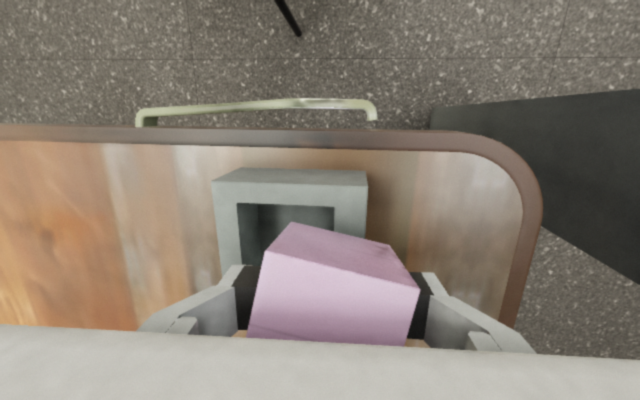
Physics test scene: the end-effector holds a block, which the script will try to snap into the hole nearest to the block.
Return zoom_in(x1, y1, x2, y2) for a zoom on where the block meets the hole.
zoom_in(130, 80, 450, 400)
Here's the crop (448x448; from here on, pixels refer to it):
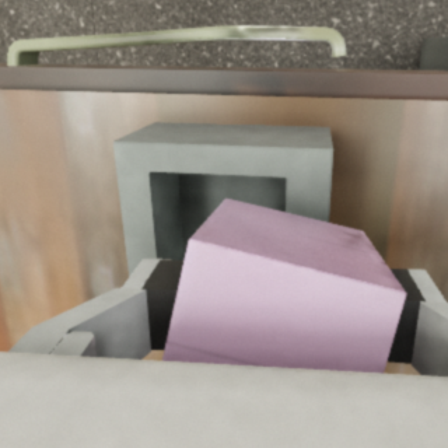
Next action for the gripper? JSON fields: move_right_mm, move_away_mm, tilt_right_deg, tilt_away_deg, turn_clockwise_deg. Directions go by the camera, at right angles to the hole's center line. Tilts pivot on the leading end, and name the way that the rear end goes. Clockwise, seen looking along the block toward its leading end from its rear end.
{"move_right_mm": -25.5, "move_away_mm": -2.8, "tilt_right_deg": 0, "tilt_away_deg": 12, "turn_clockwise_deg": -12}
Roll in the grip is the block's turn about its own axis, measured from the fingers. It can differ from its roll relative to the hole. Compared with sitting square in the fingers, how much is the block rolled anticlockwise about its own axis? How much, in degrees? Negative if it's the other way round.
-11.9
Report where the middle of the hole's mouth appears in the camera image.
[218, 238]
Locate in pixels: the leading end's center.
[277, 280]
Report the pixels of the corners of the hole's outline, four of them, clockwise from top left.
[148, 171], [286, 177], [283, 300], [159, 290]
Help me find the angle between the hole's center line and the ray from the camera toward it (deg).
31.3°
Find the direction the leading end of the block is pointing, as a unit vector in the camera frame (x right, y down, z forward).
[0.06, -0.10, 0.99]
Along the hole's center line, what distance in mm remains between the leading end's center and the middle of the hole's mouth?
9.8 mm
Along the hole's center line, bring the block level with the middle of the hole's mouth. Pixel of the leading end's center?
[280, 265]
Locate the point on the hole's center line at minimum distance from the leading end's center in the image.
[211, 251]
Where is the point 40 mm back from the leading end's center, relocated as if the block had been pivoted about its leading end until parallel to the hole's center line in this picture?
[262, 372]
